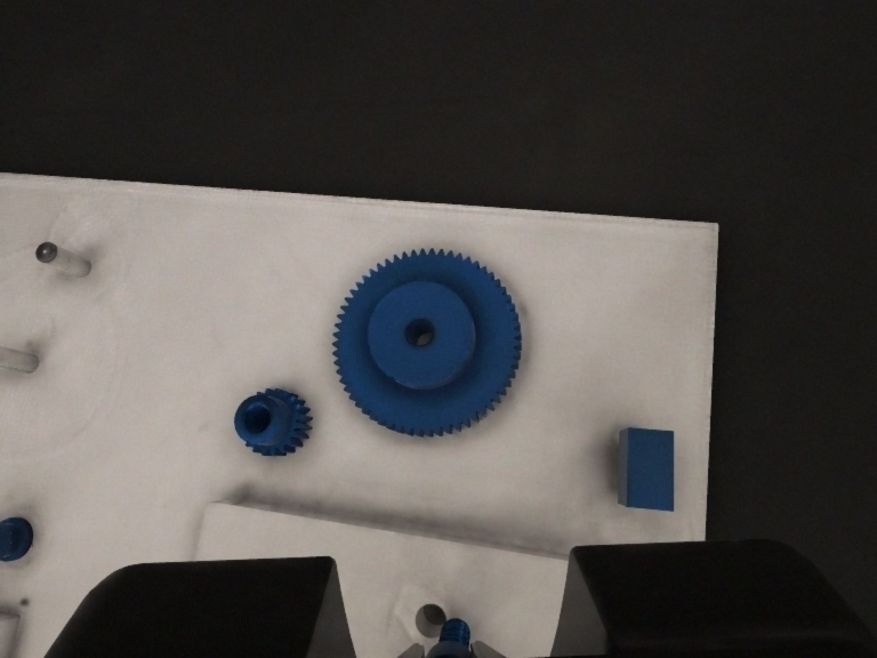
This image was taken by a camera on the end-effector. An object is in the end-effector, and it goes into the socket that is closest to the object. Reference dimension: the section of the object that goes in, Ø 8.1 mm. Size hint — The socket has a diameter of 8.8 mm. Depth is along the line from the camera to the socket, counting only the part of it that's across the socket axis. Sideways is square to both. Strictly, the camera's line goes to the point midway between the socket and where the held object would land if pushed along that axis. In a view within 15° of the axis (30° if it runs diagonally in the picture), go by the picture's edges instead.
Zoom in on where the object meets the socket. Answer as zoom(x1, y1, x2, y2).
zoom(400, 538, 520, 658)
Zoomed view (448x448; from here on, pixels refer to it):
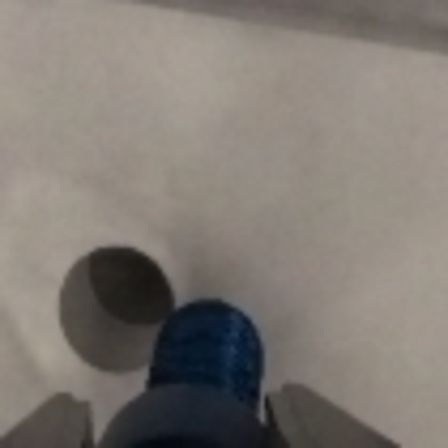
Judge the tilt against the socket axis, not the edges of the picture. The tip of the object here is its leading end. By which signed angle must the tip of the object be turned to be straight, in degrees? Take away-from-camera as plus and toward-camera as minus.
+5.7°
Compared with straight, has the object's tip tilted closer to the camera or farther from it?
Closer to the camera.
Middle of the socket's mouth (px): (116, 309)
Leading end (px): (209, 352)
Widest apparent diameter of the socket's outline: 126 px
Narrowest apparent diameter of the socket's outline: 114 px
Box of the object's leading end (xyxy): [155, 295, 264, 409]
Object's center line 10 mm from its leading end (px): (199, 411)
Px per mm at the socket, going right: 13.4
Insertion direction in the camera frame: [0.14, 0.22, 0.96]
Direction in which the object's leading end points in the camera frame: [0.10, 0.09, 0.99]
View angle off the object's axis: 22.2°
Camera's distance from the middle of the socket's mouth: 19.0 cm
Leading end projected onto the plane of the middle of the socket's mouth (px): (214, 341)
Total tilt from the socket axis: 8.2°
